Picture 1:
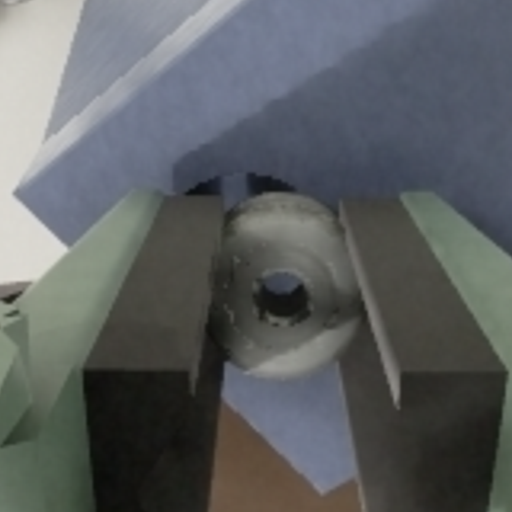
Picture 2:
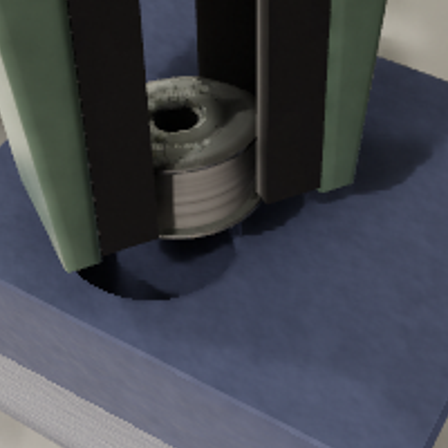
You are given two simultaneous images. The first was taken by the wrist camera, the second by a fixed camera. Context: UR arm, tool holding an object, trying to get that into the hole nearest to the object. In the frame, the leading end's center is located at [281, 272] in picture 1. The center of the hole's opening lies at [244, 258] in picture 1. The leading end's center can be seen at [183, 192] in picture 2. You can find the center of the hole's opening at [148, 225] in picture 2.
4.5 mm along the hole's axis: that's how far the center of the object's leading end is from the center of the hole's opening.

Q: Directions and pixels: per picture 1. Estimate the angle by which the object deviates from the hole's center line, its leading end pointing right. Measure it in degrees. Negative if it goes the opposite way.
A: +1.3

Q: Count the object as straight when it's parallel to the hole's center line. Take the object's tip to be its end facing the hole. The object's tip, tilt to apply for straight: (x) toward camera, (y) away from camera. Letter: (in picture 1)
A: x

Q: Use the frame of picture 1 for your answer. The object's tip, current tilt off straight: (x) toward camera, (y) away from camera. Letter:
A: y
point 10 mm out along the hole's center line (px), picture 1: [244, 295]
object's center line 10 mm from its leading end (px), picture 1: [282, 293]
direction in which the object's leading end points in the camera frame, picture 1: [0.01, -0.33, 0.94]
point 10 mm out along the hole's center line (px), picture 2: [150, 175]
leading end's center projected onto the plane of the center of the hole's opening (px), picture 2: [182, 214]
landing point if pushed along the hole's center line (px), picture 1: [280, 256]

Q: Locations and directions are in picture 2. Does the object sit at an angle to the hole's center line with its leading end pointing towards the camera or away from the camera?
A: towards

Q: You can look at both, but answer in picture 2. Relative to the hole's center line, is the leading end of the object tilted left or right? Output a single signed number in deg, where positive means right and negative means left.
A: +7.6
